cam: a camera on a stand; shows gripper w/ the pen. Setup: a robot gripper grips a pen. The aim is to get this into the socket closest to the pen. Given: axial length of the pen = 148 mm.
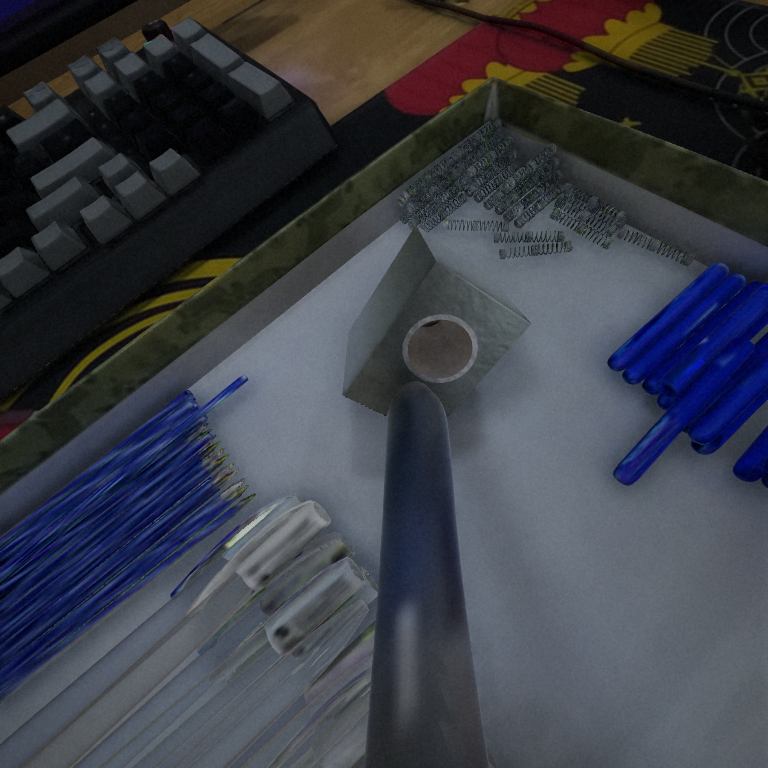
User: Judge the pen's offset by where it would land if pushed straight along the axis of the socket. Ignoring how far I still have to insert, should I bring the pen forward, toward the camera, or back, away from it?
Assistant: I should bring it forward.

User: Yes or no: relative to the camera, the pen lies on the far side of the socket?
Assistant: Yes

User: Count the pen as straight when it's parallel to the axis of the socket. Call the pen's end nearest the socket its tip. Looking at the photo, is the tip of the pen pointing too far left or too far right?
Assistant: It's pointing too far right.

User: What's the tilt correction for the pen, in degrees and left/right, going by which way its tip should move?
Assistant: 4.4° left

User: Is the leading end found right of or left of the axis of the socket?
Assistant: left

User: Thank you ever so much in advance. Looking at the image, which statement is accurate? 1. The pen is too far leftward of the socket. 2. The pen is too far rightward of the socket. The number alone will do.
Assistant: 1

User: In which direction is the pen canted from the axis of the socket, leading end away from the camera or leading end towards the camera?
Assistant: away

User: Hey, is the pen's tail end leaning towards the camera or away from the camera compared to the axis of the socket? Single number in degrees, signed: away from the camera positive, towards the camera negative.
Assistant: -3.2

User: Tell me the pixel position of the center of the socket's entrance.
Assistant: [440, 350]

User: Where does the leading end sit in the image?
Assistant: [415, 391]

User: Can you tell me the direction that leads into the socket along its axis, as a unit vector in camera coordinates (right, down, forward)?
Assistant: [-0.04, -0.54, 0.84]

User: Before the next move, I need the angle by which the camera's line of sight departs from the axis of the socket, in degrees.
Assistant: 29.8°

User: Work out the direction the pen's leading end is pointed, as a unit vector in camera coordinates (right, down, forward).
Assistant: [0.05, -0.52, 0.85]

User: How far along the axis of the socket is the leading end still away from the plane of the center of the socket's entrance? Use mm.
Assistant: 3 mm

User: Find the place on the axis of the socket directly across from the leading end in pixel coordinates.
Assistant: [442, 357]

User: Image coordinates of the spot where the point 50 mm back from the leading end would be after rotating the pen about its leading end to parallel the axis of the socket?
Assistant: [454, 596]

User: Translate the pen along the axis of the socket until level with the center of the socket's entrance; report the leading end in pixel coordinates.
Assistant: [414, 384]

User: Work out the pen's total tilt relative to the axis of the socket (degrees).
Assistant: 5.5°
